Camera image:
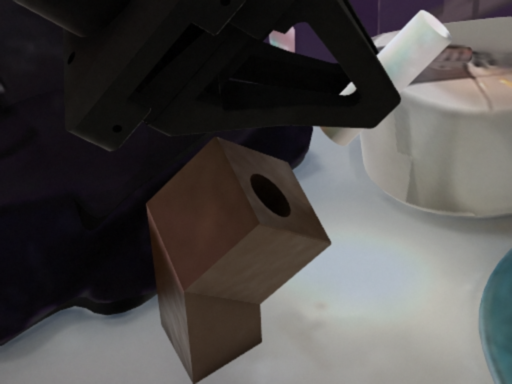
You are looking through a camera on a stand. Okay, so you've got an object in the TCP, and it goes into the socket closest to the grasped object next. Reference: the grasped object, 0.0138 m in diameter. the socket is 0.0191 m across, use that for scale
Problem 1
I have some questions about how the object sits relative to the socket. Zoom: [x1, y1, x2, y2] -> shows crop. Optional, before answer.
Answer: [220, 0, 500, 280]
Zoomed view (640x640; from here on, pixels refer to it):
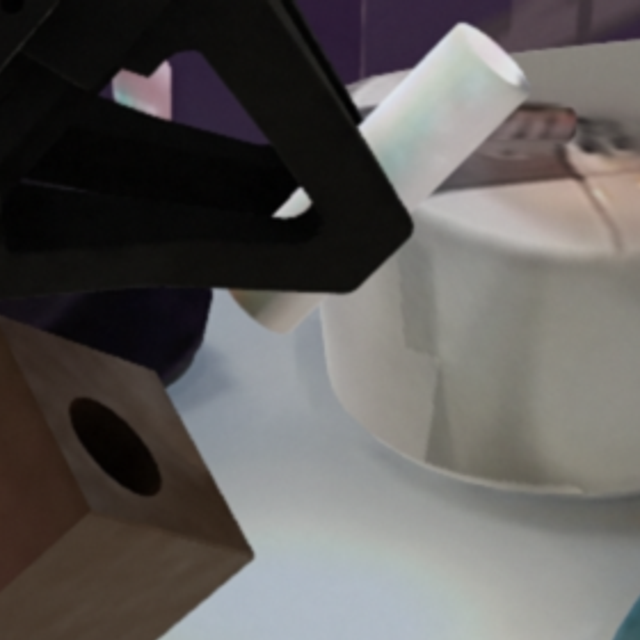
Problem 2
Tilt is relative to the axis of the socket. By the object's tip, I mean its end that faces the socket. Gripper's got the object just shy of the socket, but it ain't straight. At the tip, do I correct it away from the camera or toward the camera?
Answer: Toward
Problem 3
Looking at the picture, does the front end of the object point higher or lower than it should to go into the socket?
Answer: lower
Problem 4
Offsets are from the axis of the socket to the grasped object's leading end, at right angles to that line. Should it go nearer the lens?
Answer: Yes
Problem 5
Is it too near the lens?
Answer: No
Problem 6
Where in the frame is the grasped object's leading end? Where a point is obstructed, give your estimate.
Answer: [256, 300]
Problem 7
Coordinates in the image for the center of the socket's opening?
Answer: [115, 446]
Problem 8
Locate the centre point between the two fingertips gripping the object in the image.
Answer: [370, 228]
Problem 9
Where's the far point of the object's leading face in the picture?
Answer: [269, 288]
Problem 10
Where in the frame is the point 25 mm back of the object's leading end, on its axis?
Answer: [371, 183]
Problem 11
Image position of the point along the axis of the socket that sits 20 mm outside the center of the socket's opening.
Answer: [207, 363]
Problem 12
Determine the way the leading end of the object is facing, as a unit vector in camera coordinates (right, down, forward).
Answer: [-0.61, 0.63, 0.47]
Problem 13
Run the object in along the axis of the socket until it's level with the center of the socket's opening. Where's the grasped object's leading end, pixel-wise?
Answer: [112, 431]
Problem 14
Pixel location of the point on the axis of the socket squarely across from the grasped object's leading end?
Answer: [261, 314]
